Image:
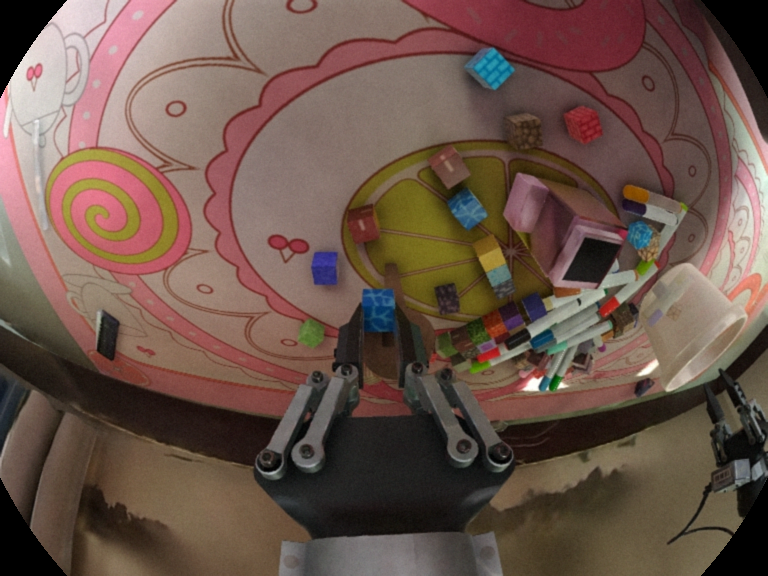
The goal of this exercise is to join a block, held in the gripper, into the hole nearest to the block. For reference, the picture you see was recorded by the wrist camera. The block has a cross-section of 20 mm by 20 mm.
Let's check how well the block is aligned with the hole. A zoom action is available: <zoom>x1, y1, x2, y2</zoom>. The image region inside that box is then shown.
<zoom>320, 280, 440, 400</zoom>
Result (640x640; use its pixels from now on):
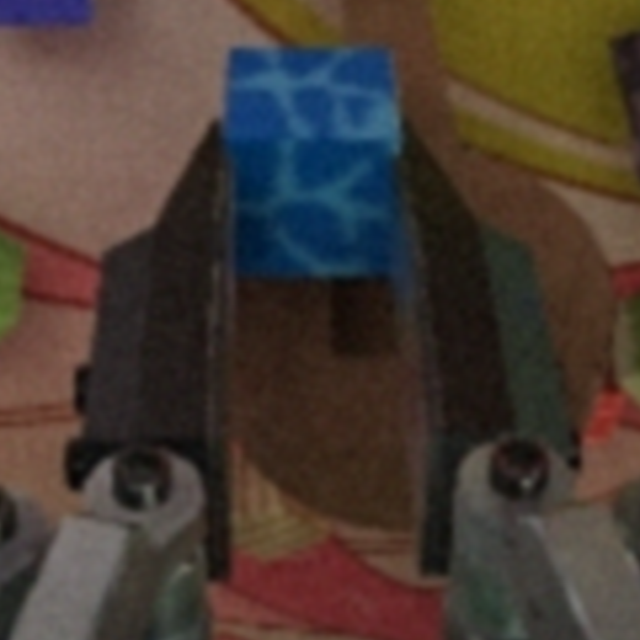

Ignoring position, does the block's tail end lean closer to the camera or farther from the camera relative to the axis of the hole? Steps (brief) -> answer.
If it were straight, the block would be seen about 41° from end-on
It's seen about 52° from end-on
Its tail end leans 52 - 41 = 11° farther from the camera, so its leading end points closer to the camera
So: farther

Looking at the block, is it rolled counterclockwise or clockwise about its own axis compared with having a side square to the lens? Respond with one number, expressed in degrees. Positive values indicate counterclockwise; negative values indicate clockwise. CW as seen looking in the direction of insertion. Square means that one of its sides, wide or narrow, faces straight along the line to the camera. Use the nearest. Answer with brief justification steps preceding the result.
Across its leading end, its midline runs from (228, 226) to (391, 225)
Square to the camera, that would run from (228, 225) to (391, 226)
So it's rolled about 1° counterclockwise
So: 1

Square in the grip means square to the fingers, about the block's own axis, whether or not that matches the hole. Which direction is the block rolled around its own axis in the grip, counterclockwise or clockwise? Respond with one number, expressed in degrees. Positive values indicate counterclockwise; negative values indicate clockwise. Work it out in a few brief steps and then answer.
Across its leading end, its midline runs from (228, 226) to (391, 225)
Square in the fingers, that would run from (228, 226) to (391, 224)
So it's rolled about 1° clockwise
So: -1

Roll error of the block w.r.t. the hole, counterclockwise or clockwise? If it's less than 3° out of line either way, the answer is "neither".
neither

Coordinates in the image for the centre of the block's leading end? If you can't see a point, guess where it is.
(309, 225)

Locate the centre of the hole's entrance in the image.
(414, 286)

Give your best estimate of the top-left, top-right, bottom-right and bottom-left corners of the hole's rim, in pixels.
(326, 224), (489, 221), (507, 353), (332, 357)

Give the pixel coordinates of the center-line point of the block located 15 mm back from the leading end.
(310, 125)

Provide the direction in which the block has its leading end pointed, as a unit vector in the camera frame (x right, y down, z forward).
[-0.02, 0.85, 0.53]

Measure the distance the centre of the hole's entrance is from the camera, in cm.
20.0 cm

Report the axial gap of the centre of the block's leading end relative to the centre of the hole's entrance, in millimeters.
9.6

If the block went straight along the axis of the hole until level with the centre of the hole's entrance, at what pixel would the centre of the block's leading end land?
(309, 274)

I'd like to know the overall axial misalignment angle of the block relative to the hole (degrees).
11

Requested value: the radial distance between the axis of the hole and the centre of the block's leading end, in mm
13.5
